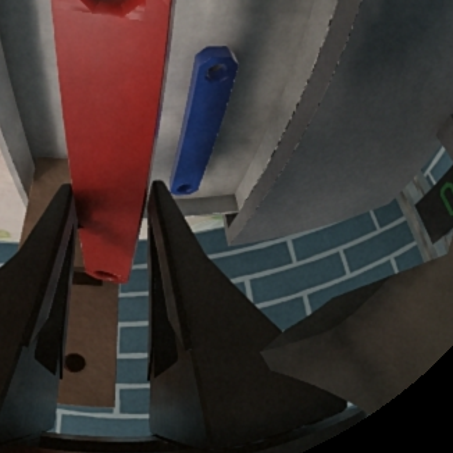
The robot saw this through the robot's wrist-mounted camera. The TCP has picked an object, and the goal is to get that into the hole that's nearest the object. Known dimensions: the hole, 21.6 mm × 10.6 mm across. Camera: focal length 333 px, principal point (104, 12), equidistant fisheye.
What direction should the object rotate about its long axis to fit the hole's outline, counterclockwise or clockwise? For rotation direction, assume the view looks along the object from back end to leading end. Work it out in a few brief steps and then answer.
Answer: Across its leading end, its midline runs from (95, 269) to (122, 276)
Matched to the hole, that would run from (95, 272) to (122, 273)
So it's rolled about 15° clockwise
Final answer: Counterclockwise

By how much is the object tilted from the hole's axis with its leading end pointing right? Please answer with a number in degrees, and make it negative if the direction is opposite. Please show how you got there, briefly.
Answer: Leading end at (109, 273)
50 mm back along its center line: (110, 235)
If it were straight, that would be at (107, 239)
The difference has a component of 2.8 px right
At about 2.82 px/mm, that's 2.8 / 2.82 = 1.0 mm
Its back end leans asin(1.0 / 50) = 1° that way, so its leading end points left
Final answer: -1

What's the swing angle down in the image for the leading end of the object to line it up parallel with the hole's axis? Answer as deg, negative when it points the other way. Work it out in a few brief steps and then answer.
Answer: Leading end at (109, 273)
50 mm back along its center line: (110, 235)
If it were straight, that would be at (107, 239)
The difference has a component of 3.8 px up in the image
At about 2.43 px/mm, that's 3.8 / 2.43 = 1.6 mm
Its back end leans asin(1.6 / 50) = 2° that way, so its leading end points down in the image
Final answer: -2

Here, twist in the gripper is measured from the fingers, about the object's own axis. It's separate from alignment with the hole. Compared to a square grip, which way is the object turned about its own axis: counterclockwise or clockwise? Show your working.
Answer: Across its leading end, its midline runs from (95, 269) to (122, 276)
Square in the fingers, that would run from (95, 272) to (122, 273)
So it's rolled about 15° clockwise
Final answer: Clockwise

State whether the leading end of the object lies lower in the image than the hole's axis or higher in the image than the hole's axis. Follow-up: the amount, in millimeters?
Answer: Lower, 1.3 mm

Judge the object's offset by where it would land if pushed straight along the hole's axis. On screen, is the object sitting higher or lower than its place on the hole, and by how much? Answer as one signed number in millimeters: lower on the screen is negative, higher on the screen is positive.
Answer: -1.3 mm

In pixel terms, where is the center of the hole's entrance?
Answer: (81, 275)

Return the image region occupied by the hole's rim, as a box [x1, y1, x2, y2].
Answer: [59, 265, 103, 286]

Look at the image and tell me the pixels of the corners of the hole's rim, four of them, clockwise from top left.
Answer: (61, 265), (103, 267), (102, 286), (59, 283)

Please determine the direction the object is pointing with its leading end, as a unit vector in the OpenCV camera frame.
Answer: [0.00, 0.88, 0.47]

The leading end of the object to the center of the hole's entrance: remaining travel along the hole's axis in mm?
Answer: Unclear from this far: probably 7 to 27 mm. A closer look would help.

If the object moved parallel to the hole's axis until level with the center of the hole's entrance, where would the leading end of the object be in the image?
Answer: (109, 278)
